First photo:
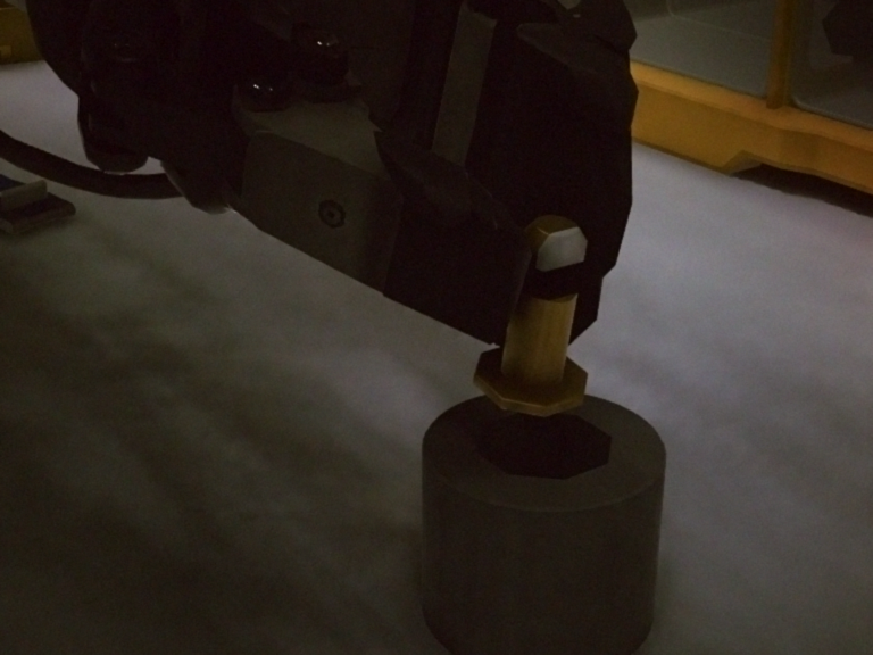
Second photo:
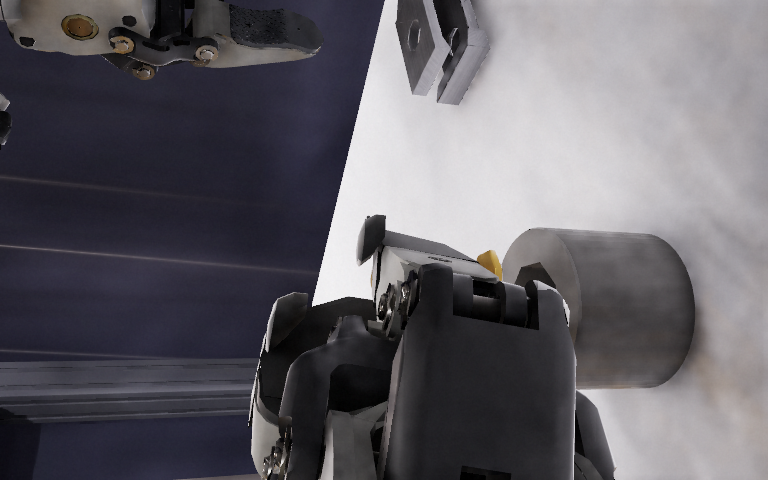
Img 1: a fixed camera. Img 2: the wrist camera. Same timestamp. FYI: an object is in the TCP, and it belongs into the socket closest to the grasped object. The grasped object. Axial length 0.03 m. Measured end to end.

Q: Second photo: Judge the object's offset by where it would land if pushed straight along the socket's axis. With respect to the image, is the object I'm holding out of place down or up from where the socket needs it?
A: up

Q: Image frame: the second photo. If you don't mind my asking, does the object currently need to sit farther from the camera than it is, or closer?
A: farther

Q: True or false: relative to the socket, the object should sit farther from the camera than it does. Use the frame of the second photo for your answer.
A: True

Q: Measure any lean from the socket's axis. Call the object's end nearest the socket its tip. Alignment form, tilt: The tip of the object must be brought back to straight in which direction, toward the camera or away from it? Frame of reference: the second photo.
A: The tip must be brought back 8° away from the camera.

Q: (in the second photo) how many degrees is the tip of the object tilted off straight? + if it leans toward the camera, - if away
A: +8°

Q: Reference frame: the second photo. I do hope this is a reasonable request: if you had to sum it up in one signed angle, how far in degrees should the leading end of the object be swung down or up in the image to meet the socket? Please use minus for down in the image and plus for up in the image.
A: +5°
